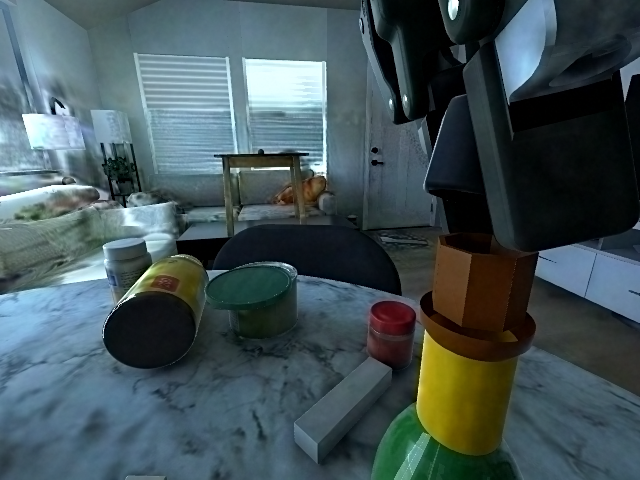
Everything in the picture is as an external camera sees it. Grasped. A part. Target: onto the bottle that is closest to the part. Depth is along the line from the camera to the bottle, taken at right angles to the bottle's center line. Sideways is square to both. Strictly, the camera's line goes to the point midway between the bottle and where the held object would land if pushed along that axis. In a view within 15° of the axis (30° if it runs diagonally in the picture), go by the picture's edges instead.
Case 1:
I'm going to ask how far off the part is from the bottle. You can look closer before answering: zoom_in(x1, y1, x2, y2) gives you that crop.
zoom_in(380, 130, 580, 330)
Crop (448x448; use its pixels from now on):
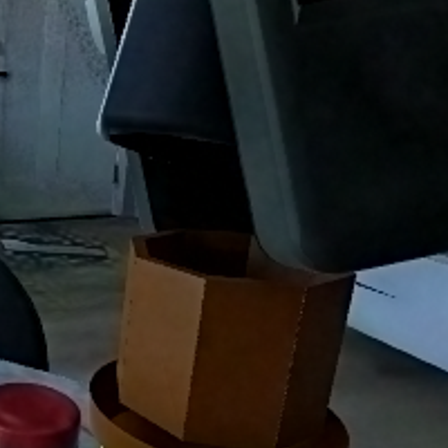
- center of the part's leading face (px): (214, 159)
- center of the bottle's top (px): (232, 253)
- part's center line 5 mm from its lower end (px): (228, 114)
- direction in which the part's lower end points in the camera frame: [-0.25, 0.96, 0.11]
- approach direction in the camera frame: [0.01, 0.96, 0.28]
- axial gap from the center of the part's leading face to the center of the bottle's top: 10.3 mm
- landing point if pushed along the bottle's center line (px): (201, 250)
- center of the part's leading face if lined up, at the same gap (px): (247, 161)
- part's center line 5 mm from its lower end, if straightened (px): (220, 112)
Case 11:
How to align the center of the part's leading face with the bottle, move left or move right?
right
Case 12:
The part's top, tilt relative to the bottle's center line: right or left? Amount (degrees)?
8° right
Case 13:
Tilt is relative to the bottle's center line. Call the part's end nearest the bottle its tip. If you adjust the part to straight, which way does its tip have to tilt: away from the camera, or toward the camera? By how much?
Away from the camera, 16 degrees
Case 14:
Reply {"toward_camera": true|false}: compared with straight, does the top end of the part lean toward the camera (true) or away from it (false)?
{"toward_camera": false}
